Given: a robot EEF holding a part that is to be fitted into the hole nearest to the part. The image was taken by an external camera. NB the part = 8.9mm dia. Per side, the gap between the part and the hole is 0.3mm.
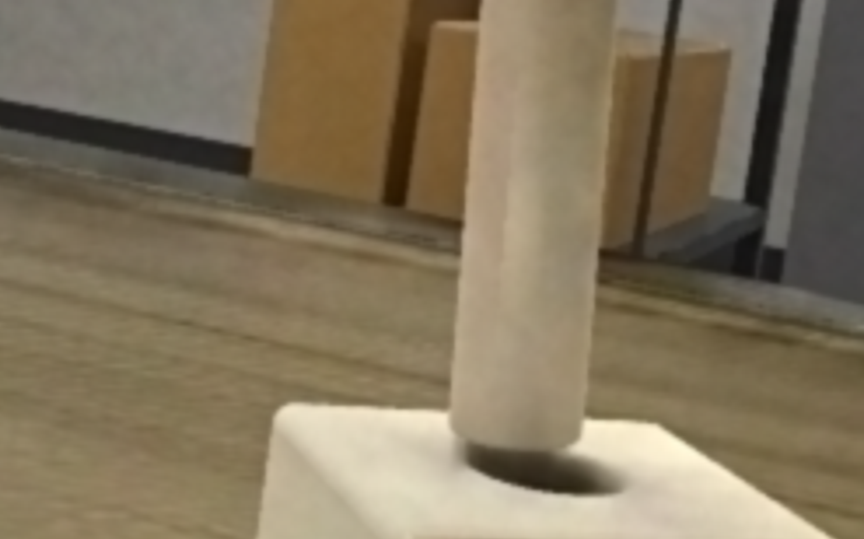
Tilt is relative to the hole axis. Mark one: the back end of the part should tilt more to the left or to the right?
right
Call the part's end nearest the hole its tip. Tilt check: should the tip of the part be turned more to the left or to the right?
left
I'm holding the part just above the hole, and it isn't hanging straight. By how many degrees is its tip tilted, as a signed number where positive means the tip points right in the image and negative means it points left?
3.7°
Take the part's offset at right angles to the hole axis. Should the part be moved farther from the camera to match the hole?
No
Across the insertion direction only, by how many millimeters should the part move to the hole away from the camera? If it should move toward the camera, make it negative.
-1.5 mm
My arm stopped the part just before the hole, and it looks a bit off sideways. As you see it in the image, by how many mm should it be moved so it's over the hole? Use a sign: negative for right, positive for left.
-2.5 mm
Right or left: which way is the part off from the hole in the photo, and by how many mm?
Left, 2.5 mm
